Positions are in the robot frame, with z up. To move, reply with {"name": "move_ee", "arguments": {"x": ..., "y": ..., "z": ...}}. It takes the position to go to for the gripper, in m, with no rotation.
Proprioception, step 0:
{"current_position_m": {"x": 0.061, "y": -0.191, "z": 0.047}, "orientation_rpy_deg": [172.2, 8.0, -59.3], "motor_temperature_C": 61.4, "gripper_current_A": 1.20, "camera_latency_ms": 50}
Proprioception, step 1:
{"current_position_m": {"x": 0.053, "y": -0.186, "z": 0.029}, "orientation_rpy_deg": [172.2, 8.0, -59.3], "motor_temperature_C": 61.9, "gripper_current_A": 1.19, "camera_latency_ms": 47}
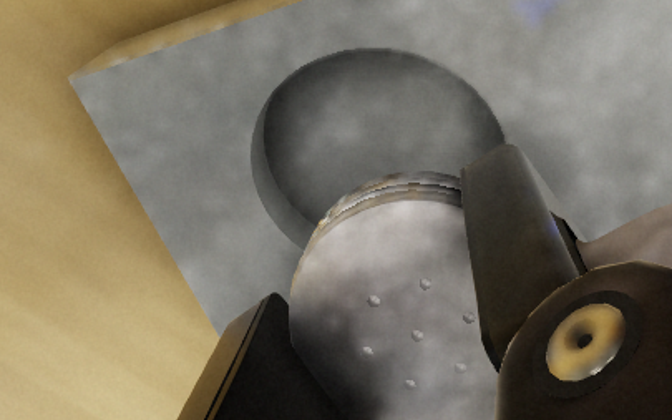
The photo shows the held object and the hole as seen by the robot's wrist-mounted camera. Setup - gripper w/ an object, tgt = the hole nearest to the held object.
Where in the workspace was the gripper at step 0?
{"x": 0.061, "y": -0.191, "z": 0.047}

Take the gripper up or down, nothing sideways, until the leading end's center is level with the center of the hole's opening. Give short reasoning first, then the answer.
Now at {"x": 0.053, "y": -0.186, "z": 0.029}
Move by {"x": 0.000, "y": 0.000, "z": -0.012}
x: 0.053 + 0.000 = 0.053
y: -0.186 + 0.000 = -0.186
z: 0.029 - 0.012 = 0.017
=> {"name": "move_ee", "arguments": {"x": 0.053, "y": -0.186, "z": 0.017}}

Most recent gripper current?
1.19 A
